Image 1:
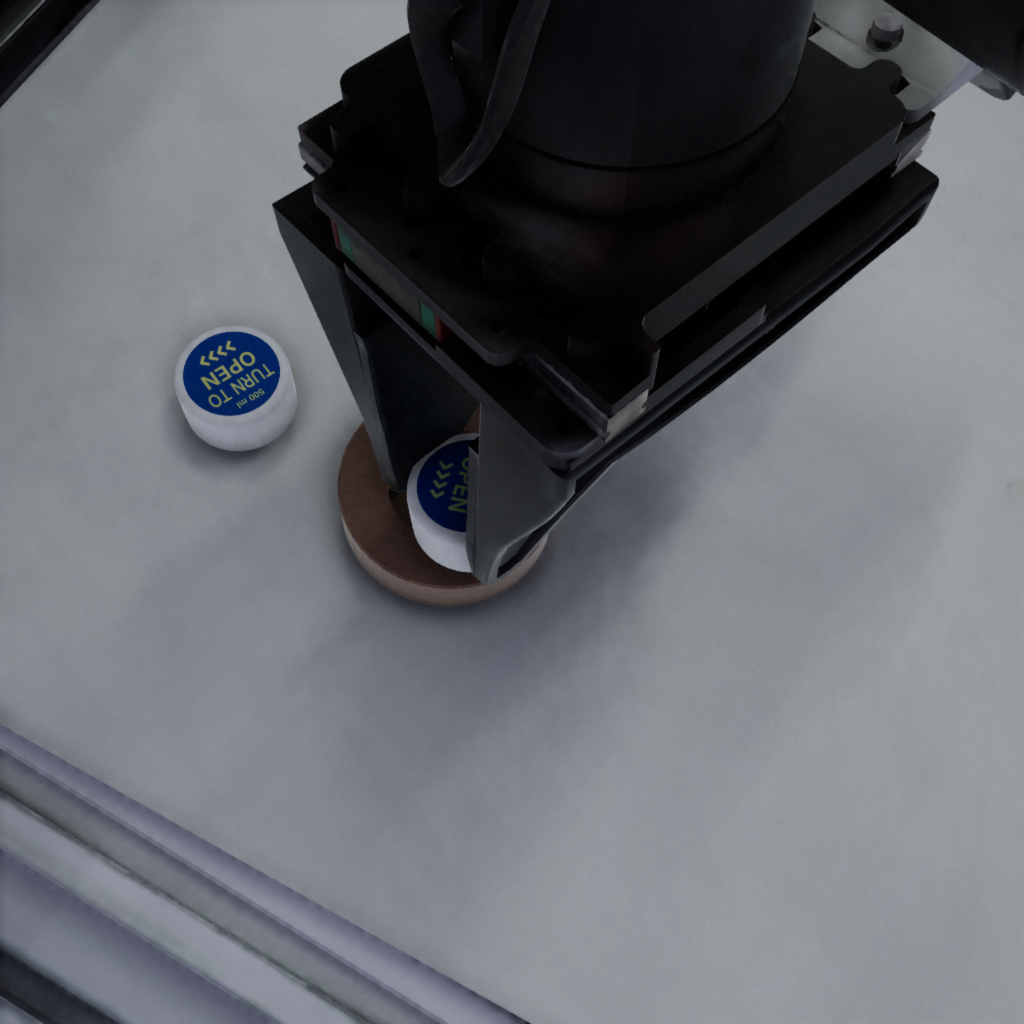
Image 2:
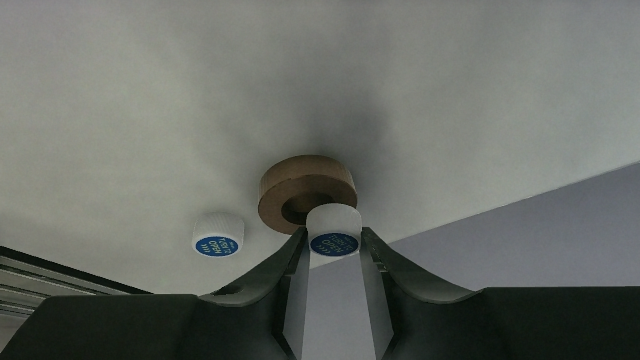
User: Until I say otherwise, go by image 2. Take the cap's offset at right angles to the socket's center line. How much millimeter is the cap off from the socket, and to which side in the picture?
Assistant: 12.8 mm to the right
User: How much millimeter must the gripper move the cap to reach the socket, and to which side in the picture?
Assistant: 12.8 mm to the left
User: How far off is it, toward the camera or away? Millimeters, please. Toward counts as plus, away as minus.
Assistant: -3.6 mm
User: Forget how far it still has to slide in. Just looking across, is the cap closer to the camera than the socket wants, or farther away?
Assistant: farther away
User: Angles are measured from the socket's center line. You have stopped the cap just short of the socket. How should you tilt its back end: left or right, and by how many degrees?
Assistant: Right, 9°
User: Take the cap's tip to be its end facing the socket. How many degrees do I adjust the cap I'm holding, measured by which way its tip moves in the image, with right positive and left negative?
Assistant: -9°
